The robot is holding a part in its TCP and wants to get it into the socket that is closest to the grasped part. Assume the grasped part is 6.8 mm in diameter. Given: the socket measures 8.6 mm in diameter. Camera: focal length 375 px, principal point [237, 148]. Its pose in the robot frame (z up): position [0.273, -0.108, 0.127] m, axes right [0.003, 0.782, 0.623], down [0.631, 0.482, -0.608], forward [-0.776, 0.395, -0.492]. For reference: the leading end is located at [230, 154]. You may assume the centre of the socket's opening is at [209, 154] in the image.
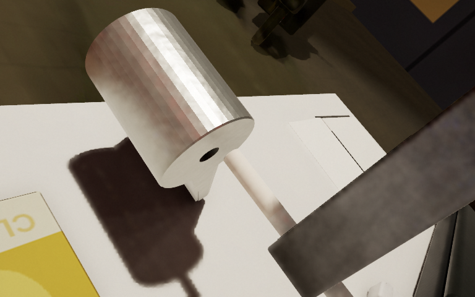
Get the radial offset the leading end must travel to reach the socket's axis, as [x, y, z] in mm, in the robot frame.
[-0.1, 0.1, -7.6]
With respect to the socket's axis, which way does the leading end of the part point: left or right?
Left
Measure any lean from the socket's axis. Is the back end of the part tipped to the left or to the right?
right
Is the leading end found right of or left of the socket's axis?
Right
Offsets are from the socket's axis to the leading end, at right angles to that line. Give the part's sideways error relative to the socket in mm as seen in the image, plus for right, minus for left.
+6 mm
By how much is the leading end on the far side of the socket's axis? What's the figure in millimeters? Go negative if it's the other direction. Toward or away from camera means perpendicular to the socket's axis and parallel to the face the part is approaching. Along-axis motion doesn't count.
-4
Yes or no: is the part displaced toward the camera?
Yes
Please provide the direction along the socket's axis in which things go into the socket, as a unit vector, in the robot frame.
[-0.68, -0.73, 0.00]
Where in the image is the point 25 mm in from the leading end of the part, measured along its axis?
[273, 210]
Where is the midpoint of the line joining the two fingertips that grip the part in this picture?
[302, 259]
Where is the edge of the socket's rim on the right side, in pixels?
[218, 147]
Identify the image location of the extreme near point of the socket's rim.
[207, 152]
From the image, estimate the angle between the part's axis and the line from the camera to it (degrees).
75
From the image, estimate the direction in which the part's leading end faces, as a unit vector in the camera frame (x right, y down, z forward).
[-0.59, -0.76, 0.27]
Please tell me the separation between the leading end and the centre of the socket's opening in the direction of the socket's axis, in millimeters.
6
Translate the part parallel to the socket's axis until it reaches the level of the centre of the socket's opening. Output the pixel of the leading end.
[221, 142]
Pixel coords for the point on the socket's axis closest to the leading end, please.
[217, 166]
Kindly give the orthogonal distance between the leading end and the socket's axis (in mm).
8
